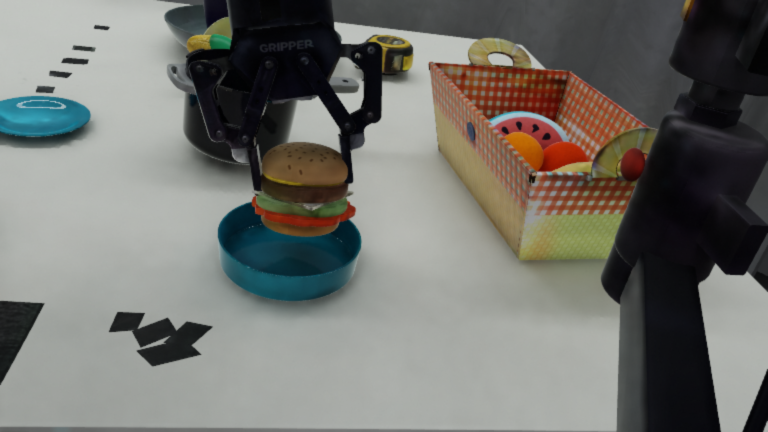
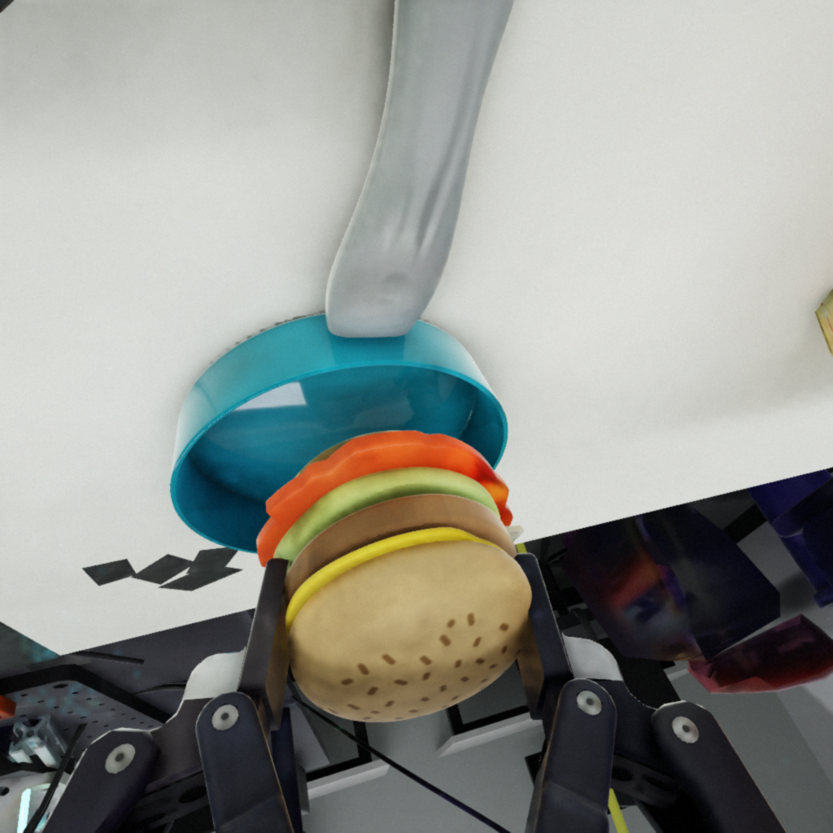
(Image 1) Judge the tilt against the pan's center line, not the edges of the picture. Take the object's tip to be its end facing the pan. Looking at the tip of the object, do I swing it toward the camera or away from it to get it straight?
Away
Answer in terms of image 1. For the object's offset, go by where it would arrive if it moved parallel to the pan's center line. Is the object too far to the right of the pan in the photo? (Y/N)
Y
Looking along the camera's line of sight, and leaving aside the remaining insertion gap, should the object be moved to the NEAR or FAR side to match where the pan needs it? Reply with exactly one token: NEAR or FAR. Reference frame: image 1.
NEAR
